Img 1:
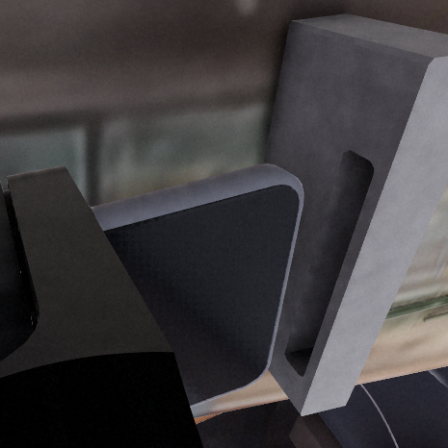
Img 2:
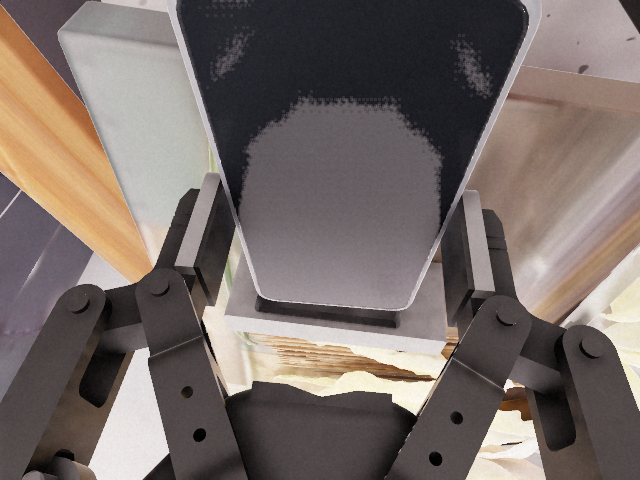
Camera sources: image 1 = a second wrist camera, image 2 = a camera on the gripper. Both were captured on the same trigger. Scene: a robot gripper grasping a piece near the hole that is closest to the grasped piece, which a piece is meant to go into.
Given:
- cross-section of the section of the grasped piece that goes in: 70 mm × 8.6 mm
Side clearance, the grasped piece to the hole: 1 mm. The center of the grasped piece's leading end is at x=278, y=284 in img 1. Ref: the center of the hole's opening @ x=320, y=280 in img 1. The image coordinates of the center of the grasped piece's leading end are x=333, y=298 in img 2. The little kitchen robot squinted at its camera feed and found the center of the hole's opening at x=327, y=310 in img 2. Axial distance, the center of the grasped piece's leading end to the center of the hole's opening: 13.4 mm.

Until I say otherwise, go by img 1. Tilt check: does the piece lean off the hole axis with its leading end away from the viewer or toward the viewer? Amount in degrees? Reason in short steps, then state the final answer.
If it were straight, the piece would be seen about 60° from end-on
It's seen about 57° from end-on
Its back end leans 60 - 57 = 3° toward the viewer, so its leading end points away from the viewer
=> 3° away
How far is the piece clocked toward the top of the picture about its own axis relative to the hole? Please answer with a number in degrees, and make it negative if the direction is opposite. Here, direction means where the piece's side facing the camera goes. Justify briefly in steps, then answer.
Across its leading end, its midline runs from x=268, y=276 to x=288, y=293
Matched to the hole, that would run from x=268, y=275 to x=288, y=293
So it's rolled about 1° toward the top of the picture
=> 1
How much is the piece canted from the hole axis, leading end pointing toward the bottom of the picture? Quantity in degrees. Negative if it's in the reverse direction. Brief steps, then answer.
Leading end at x=278, y=284
30 mm back along its center line: x=177, y=315
If it were straight, that would be at x=172, y=306
The difference has a component of 10.4 px toward the bottom of the picture
At about 3.89 px/mm, that's 10.4 / 3.89 = 2.7 mm
Its back end leans asin(2.7 / 30) = 5° that way, so its leading end points toward the top of the picture
=> -5
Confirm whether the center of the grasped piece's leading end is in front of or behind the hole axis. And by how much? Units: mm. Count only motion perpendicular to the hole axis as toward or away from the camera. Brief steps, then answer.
Img 1: leading end at x=278, y=284, hole at x=320, y=280
Img 2: leading end at x=333, y=298, hole at x=327, y=310
Let g be the gap along the axis, d the offset away from img 1's camera, and s the offset downward in img 1
s ≈ -1.2 mm
In img 1 it looks 10.1 mm out along the axis: 0.83 g + 0.56 d = 10.1
In img 2 it looks 2.0 mm across the axis (right is positive): -0.68 d - 0.73 s = 2.0
Solving: g = 13.3 mm, d = -1.7 mm
=> 1.7 mm in front
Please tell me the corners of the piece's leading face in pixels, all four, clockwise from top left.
x=287, y=171, x=311, y=185, x=271, y=372, x=254, y=354
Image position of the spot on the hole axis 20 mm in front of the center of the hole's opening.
x=253, y=294
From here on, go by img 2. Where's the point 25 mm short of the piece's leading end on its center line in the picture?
x=334, y=274
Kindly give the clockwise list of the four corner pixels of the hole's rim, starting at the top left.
x=257, y=292, x=400, y=309, x=400, y=329, x=253, y=311
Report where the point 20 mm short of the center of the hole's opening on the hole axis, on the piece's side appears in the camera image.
x=329, y=290
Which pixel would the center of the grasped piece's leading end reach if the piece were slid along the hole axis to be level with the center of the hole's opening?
x=331, y=311
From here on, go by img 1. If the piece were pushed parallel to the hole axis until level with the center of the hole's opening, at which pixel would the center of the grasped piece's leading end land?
x=323, y=275
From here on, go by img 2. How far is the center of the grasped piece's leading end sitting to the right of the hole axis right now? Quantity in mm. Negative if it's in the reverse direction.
2.0
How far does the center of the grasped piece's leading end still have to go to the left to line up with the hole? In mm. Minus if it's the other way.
2.0
